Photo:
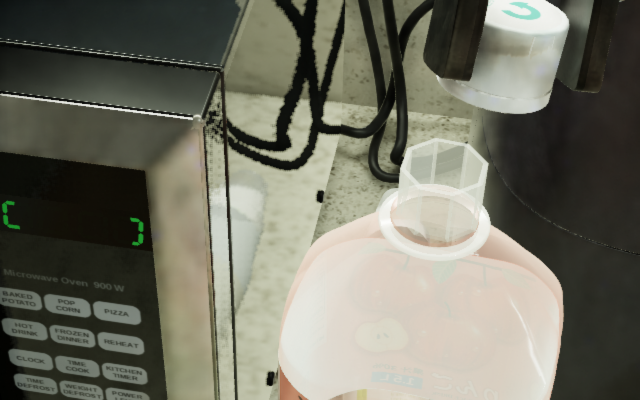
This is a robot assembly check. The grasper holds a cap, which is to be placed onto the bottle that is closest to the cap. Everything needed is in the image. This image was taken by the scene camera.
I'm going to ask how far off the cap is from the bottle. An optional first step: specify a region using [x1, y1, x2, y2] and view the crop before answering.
[310, 0, 600, 290]
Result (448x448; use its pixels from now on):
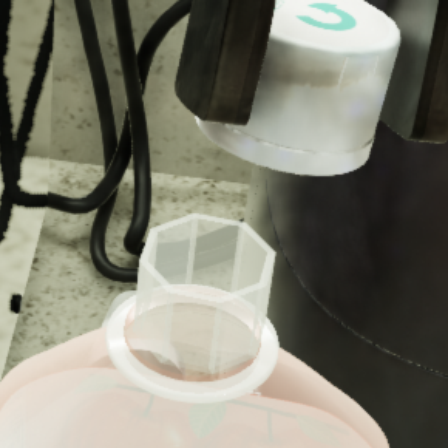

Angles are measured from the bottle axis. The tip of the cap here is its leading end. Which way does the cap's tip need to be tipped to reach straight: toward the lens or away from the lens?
Away from the lens, by 12°.

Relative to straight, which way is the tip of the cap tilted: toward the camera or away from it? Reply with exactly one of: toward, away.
toward

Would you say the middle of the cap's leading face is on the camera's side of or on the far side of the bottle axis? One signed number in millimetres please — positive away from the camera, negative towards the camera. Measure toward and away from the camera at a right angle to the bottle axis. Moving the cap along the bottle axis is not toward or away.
4.4

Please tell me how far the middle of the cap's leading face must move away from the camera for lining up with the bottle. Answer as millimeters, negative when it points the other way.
-4.4

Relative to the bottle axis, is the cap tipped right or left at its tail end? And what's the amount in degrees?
7° right

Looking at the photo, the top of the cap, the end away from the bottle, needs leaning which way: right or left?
left

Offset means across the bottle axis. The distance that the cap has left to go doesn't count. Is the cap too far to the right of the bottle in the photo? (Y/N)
Y

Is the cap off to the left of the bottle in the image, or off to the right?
It's off to the right.

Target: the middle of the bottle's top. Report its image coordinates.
[208, 257]

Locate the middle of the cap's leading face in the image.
[281, 134]

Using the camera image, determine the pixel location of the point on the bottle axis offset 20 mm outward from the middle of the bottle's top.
[218, 170]

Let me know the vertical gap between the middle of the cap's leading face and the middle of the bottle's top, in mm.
26.1

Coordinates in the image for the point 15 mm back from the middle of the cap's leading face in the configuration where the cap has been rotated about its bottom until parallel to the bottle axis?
[292, 63]

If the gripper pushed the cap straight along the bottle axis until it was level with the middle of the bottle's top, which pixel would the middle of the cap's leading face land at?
[265, 248]
